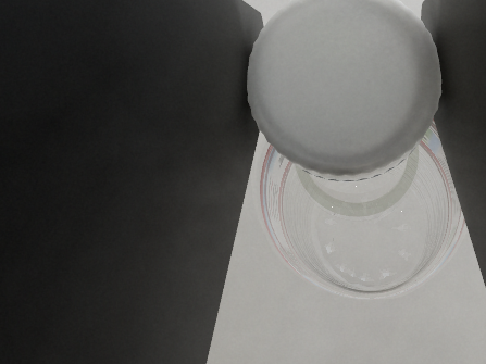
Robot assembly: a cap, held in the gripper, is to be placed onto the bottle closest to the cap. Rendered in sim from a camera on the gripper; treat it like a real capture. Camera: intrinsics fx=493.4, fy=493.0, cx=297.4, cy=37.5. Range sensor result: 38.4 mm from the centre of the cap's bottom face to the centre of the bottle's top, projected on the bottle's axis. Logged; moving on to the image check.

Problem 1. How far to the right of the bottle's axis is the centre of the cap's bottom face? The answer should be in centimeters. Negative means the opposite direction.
-0.03
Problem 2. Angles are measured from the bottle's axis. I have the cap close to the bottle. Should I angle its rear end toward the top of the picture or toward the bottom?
Top
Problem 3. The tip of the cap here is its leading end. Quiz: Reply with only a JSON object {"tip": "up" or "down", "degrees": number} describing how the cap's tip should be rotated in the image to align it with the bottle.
{"tip": "down", "degrees": 8}
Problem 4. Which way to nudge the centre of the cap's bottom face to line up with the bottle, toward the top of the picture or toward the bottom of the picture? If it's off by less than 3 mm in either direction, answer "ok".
ok
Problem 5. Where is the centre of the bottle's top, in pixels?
(354,149)
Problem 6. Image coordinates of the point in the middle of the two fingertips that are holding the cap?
(335,32)
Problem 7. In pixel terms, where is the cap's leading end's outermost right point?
(432,89)
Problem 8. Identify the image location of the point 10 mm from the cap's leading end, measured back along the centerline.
(343,80)
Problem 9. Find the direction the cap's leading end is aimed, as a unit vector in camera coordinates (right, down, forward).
[0.13, 0.31, 0.94]
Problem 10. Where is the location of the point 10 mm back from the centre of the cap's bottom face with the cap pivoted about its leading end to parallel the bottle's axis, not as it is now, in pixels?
(342,71)
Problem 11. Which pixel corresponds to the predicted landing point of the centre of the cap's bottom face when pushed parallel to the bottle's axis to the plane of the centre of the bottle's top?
(353,149)
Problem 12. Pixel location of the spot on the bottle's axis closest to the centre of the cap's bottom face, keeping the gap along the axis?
(347,94)
